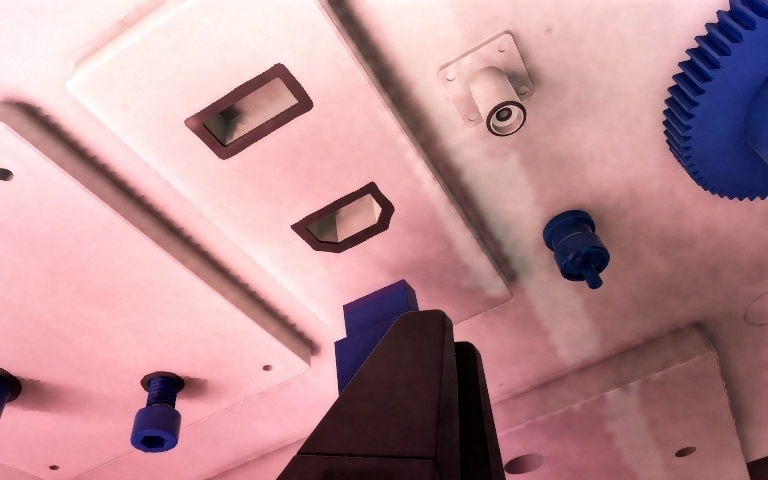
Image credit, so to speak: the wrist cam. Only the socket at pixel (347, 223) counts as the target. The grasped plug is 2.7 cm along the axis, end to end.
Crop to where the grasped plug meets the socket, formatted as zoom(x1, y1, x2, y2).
zoom(300, 160, 490, 350)
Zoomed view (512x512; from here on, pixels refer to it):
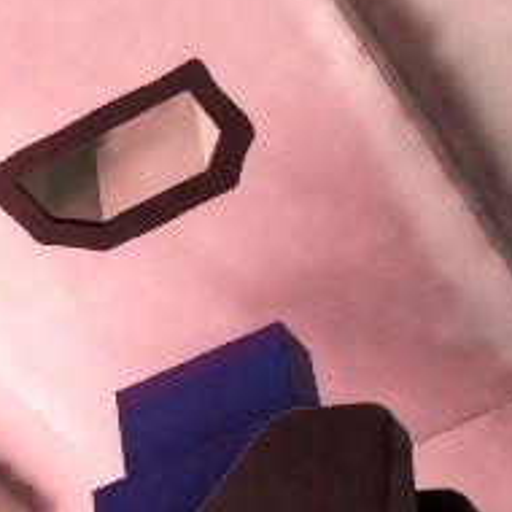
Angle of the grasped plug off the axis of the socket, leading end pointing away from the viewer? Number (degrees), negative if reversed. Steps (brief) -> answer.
If it were straight, the grasped plug would be seen about 50° from end-on
It's seen about 55° from end-on
Its tail end leans 55 - 50 = 5° away from the viewer, so its leading end points toward the viewer
Final answer: -5
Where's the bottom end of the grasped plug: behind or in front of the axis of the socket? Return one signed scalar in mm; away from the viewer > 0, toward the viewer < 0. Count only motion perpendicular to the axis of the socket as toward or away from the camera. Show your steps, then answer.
Leading end at x=217, y=377, socket at x=127, y=170
Gap along the axis ≈ 15.6 mm
Pushed straight in, it lands at x=196, y=255
Its miss has a component of 94.9 px away from the viewer
Scale that way ≈ 7.69 px/mm
Offset = 94.9 / 7.69 = 12.3 mm
Final answer: 12.3
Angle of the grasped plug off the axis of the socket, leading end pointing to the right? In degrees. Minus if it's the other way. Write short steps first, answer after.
Leading end at x=217, y=377
10 mm back along its center line: x=232, y=472
If it were straight, that would be at x=233, y=466
The difference has a component of 1.8 px to the left
At about 11.7 px/mm, that's 1.8 / 11.7 = 0.2 mm
Its tail end leans asin(0.2 / 10) = 1° that way, so its leading end points to the right
Final answer: 1
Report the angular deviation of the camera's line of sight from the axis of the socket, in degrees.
42 degrees
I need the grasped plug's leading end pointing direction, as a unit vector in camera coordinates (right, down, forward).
[-0.13, -0.75, 0.65]
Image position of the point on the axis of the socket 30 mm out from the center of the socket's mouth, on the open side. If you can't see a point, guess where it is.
x=163, y=426
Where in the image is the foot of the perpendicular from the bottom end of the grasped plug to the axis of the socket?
x=144, y=293
